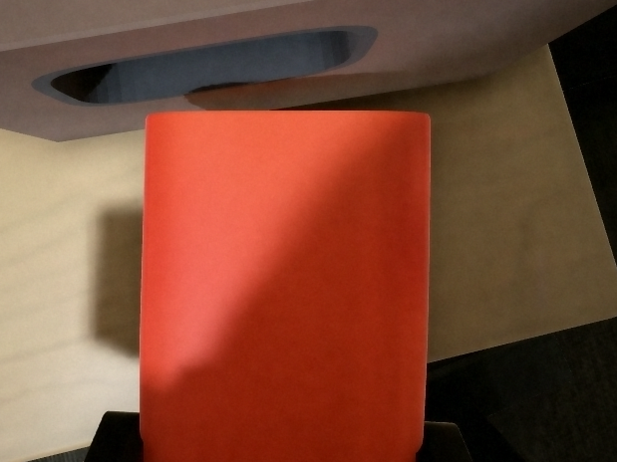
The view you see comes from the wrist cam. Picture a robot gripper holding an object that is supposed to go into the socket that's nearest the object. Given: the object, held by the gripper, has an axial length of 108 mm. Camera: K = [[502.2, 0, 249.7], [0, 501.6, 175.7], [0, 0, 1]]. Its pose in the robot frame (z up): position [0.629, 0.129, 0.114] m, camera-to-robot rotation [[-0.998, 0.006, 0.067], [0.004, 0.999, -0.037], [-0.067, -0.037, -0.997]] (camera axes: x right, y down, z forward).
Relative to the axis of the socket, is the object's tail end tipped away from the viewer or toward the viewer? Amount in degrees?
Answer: Away, 1 deg

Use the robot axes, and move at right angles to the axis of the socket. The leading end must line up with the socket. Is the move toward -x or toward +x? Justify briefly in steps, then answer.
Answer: Move to the right ≈ -10.3 mm, along [-0.99, -0.14, -0.04]
Move away from the viewer ≈ -2.8 mm, along [0.04, 0.01, -1.00]
x: -10.3 × -0.99 + -2.8 × 0.04 = 10.1 mm
So: +x

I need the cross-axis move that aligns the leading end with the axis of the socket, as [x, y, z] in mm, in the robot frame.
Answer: [10.1, 1.4, 3.2]

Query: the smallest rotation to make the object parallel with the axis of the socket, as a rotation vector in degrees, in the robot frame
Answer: [0, 0, 9]

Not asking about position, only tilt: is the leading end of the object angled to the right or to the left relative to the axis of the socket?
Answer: Right

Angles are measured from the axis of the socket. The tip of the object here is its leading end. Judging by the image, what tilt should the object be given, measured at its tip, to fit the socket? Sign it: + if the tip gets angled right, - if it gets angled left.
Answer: -9°

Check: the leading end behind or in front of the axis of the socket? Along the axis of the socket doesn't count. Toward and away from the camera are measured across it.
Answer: Behind

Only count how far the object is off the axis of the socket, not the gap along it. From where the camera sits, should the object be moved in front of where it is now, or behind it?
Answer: in front

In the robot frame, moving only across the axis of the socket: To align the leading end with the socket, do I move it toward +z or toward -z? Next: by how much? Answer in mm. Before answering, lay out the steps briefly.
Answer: Move to the right ≈ -10.3 mm, along [-0.99, -0.14, -0.04]
Move away from the viewer ≈ -2.8 mm, along [0.04, 0.01, -1.00]
z: -10.3 × -0.04 + -2.8 × -1.0 = 3.2 mm
So: +z, 3.2 mm

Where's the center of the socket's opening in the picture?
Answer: [208, 72]

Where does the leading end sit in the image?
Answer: [284, 118]

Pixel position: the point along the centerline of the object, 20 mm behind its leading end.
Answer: [282, 251]

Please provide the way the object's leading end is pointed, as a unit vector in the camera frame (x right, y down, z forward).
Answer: [0.02, -1.00, 0.03]

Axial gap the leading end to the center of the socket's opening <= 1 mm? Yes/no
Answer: No

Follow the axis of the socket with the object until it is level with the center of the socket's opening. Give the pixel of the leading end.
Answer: [277, 66]

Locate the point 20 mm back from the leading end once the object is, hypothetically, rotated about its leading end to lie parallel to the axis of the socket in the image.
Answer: [304, 250]

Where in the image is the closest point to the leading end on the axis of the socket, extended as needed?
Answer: [215, 125]
